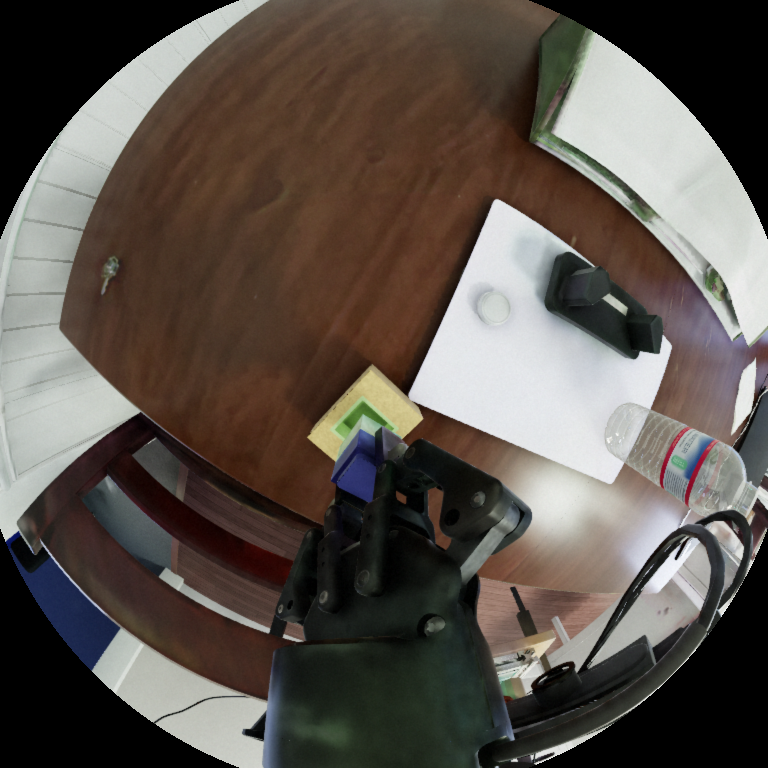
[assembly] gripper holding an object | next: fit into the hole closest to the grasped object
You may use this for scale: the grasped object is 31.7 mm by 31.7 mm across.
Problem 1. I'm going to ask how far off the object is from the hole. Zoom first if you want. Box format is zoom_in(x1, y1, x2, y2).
zoom_in(300, 360, 440, 500)
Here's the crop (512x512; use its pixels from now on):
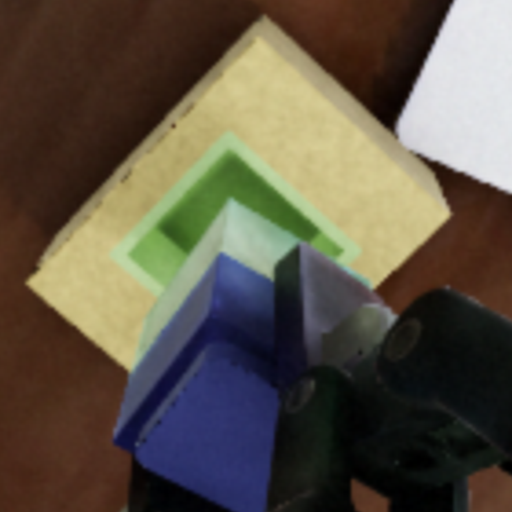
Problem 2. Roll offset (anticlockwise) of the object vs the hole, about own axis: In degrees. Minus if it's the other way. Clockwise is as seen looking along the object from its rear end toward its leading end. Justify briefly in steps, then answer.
Across its leading end, its midline runs from (185, 258) to (325, 337)
Matched to the hole, that would run from (194, 248) to (316, 346)
So it's rolled about 10° anticlockwise
Answer: 10
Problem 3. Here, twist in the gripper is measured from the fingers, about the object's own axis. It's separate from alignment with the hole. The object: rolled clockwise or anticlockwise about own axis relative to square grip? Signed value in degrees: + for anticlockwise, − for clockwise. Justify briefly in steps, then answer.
Across its leading end, its midline runs from (185, 258) to (325, 337)
Square in the fingers, that would run from (193, 249) to (317, 345)
So it's rolled about 9° anticlockwise
Answer: 9
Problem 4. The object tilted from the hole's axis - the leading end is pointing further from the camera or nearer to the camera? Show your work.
If it were straight, the object would be seen about 24° from end-on
It's seen about 33° from end-on
Its rear end leans 33 - 24 = 9° further from the camera, so its leading end points nearer to the camera
Answer: Nearer
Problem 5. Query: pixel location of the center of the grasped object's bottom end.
(256, 299)
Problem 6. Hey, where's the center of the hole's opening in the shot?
(234, 253)
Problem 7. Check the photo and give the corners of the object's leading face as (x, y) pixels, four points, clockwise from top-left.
(230, 196), (372, 280), (280, 390), (144, 315)
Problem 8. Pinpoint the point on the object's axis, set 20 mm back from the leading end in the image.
(250, 359)
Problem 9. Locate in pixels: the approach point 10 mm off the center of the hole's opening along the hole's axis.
(231, 271)
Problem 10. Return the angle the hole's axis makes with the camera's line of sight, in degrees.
22
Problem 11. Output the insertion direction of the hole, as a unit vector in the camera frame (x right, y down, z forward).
[0.00, -0.21, 0.98]
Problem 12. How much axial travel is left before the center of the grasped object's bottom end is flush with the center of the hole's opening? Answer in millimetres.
24.0 mm
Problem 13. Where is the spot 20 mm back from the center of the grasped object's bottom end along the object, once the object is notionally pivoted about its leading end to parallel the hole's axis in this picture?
(251, 345)
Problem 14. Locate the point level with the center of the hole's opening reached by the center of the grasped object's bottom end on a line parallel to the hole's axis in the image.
(261, 254)
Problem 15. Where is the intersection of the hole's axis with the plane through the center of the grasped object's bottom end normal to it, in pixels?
(226, 298)
